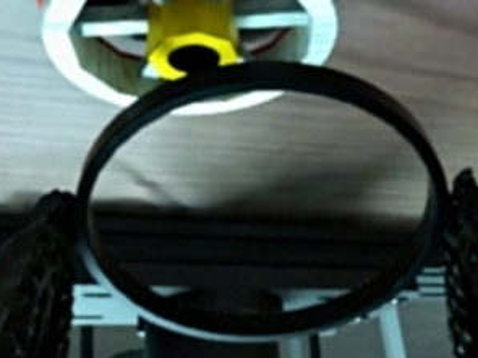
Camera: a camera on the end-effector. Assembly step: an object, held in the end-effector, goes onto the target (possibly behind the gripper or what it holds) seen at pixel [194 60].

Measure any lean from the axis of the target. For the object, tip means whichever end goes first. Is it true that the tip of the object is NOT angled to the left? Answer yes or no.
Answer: yes

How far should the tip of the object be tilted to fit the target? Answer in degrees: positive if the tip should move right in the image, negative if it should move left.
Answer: -2°

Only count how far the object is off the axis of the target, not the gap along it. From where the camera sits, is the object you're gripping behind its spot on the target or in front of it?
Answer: Behind

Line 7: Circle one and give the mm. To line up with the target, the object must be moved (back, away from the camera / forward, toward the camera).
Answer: Forward, toward the camera, 5 mm

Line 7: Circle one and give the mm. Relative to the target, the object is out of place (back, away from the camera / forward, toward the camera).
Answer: Back, away from the camera, 5 mm

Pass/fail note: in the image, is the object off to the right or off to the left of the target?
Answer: Off to the right

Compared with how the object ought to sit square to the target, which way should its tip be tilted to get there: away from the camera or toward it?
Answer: Toward it

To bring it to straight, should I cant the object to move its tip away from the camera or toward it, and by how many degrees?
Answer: Tip toward the camera, 23°
